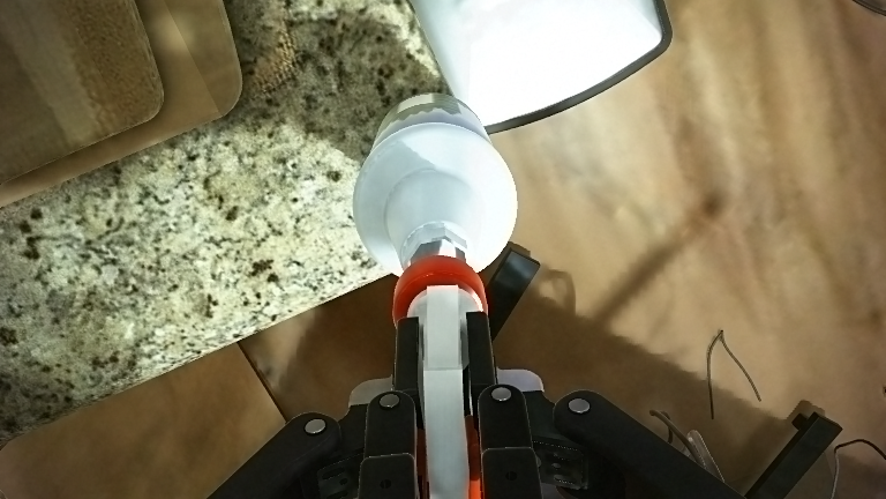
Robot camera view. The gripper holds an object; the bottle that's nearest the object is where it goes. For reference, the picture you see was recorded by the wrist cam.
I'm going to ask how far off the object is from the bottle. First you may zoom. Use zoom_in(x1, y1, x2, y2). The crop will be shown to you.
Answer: zoom_in(260, 160, 590, 490)
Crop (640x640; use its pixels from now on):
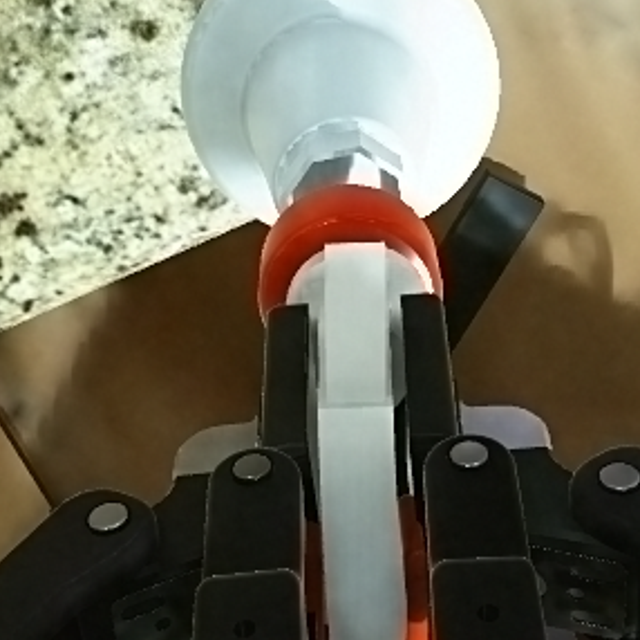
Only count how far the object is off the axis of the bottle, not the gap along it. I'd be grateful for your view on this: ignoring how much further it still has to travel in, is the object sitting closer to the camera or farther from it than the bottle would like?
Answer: farther
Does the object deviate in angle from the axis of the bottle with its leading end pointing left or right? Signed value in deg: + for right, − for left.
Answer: 0
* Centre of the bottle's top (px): (346, 209)
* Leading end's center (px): (349, 266)
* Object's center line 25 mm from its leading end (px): (352, 327)
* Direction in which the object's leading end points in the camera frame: [-0.03, -0.35, 0.94]
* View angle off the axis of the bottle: 21°
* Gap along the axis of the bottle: 24 mm
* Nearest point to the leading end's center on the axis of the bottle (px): (349, 255)
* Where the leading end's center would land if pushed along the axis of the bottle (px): (346, 220)
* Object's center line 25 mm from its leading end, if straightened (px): (352, 325)
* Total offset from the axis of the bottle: 2 mm
